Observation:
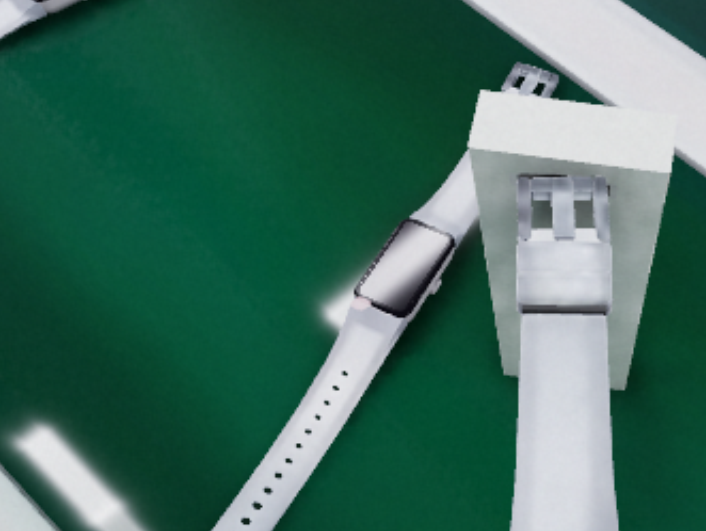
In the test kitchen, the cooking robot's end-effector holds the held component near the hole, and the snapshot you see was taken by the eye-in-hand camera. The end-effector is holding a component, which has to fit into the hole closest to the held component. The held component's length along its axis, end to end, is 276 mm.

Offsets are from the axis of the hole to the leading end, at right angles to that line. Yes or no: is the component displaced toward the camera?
Yes

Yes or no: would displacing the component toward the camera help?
No

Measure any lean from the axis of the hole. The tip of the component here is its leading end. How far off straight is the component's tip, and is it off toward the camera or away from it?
1.6°, away from the camera

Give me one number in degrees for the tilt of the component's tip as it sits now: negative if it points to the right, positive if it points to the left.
+7.0°

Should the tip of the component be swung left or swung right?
It should be swung right.

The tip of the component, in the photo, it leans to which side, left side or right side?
left
